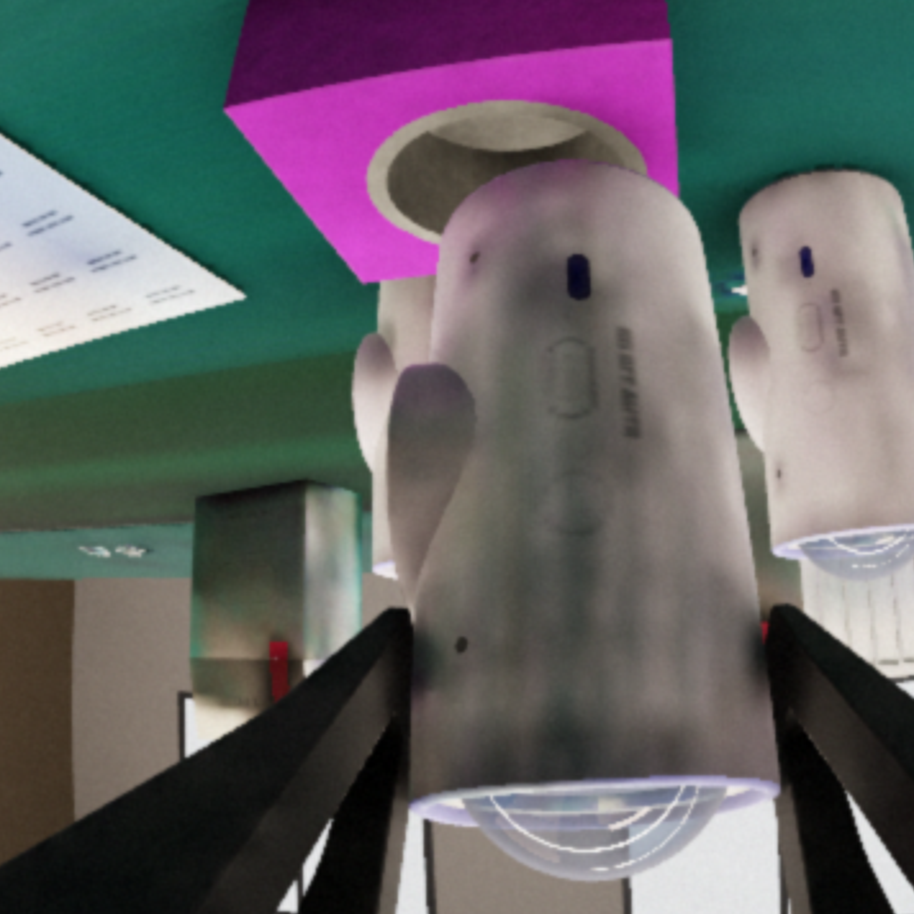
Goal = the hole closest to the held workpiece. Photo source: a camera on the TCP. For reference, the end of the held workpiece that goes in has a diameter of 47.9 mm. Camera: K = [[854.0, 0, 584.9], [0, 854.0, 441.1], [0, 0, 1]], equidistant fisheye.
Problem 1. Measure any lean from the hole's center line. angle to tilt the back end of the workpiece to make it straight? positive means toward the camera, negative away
-16°
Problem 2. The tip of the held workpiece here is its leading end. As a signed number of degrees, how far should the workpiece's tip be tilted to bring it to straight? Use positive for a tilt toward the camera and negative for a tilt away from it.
+16°
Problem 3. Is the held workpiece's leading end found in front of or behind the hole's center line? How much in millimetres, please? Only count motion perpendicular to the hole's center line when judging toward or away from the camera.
in front, 8.3 mm
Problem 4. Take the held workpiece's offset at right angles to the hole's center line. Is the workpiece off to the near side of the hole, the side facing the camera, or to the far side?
near
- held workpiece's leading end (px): (570, 256)
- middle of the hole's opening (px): (507, 187)
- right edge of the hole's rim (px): (628, 185)
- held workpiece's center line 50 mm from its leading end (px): (581, 500)
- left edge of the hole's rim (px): (387, 192)
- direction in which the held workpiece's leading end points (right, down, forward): [-0.04, -0.85, 0.52]
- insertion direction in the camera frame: [-0.04, -0.96, 0.27]
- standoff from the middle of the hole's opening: 20.8 mm
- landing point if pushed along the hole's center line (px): (566, 162)
